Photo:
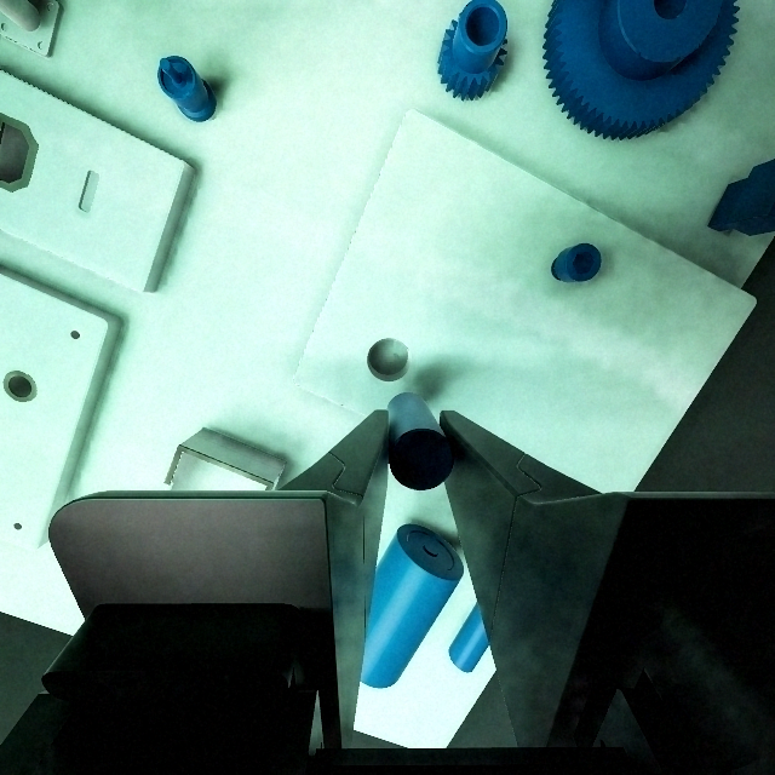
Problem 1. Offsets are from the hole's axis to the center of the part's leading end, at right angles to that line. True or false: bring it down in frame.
False

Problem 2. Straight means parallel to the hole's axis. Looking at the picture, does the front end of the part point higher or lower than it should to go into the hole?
lower

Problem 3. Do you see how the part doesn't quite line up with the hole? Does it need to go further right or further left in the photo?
It needs to go further left.
